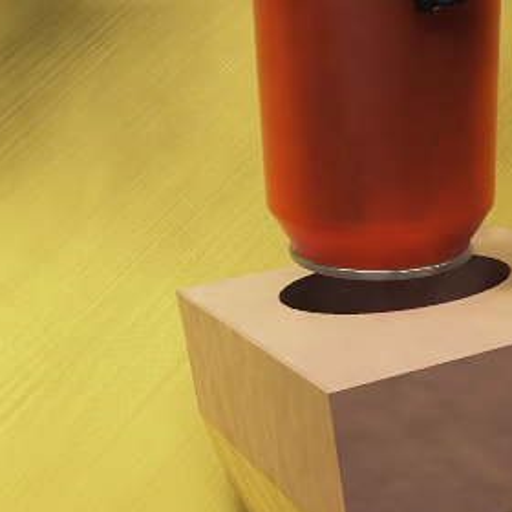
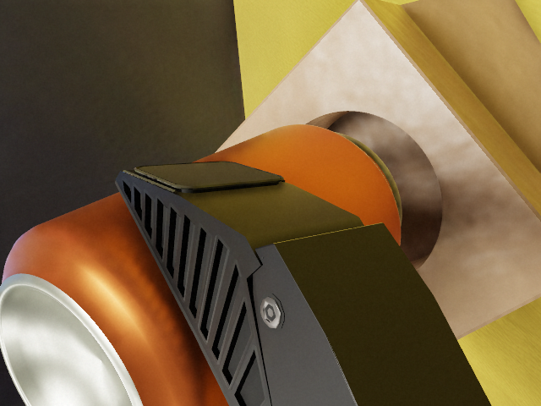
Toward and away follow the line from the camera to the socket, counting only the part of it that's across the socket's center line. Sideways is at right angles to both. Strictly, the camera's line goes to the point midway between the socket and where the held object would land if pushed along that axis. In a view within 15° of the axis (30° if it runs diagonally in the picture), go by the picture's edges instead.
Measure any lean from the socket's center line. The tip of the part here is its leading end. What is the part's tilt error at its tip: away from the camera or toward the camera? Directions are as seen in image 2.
The tip is off by 7° toward the camera.
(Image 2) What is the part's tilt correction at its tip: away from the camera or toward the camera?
The tip needs 7° away from the camera.
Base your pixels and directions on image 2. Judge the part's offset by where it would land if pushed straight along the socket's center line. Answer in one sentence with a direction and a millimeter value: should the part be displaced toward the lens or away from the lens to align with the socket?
It should be displaced 0.8 mm toward the lens.
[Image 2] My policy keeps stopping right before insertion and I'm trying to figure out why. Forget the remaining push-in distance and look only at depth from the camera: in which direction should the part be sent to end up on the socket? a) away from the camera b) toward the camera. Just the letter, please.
b
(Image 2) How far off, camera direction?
0.8 mm too far from the camera.
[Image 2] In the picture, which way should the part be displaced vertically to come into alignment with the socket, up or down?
Down
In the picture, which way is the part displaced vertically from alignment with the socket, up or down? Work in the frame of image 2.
Up
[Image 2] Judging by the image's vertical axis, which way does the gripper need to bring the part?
Down
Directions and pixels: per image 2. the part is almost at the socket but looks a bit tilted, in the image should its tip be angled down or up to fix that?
its tip should be angled down.
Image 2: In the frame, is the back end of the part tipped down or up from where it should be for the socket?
down
